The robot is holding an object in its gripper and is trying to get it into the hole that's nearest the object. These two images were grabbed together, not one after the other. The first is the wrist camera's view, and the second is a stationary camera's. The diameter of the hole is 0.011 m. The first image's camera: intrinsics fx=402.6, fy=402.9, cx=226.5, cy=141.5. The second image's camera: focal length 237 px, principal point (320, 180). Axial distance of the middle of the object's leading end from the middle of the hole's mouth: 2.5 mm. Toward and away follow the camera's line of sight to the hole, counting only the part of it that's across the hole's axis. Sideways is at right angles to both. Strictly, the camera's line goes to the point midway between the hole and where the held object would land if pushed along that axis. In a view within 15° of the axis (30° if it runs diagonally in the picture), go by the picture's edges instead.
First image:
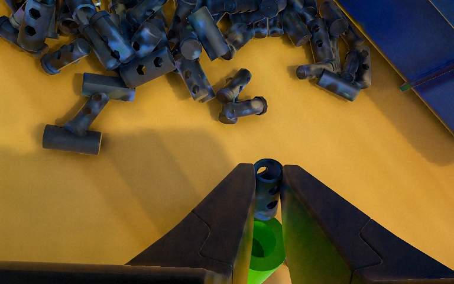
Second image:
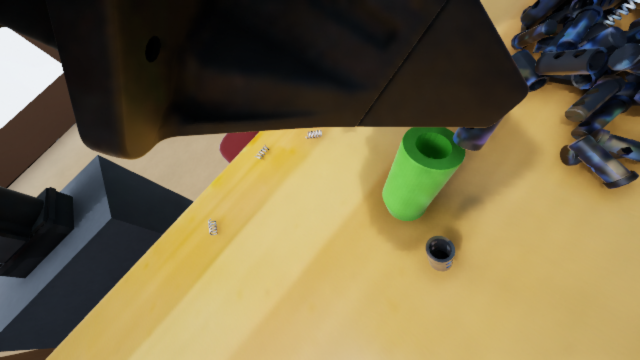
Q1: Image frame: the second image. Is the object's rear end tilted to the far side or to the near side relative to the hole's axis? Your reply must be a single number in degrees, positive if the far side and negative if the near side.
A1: 16

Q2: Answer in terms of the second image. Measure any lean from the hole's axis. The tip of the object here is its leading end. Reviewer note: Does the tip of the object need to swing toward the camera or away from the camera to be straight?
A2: The tip needs to swing 16° away from the camera.

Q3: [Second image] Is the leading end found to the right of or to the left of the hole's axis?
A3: Right

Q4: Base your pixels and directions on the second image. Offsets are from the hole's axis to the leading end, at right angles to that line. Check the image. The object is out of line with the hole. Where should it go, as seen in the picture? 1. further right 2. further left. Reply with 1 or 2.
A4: 2
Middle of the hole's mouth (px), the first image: (258, 238)
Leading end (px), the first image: (263, 209)
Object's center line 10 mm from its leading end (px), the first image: (266, 188)
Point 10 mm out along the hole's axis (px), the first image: (269, 224)
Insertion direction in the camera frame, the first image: [-0.25, 0.57, 0.78]
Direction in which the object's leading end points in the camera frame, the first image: [-0.01, 0.70, 0.72]
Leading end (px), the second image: (466, 143)
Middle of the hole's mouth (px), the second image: (433, 145)
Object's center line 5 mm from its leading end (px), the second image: (475, 128)
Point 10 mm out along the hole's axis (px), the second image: (446, 121)
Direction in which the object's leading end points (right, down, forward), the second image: [-0.11, 0.72, 0.68]
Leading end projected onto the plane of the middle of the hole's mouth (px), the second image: (462, 148)
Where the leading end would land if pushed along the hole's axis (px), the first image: (260, 212)
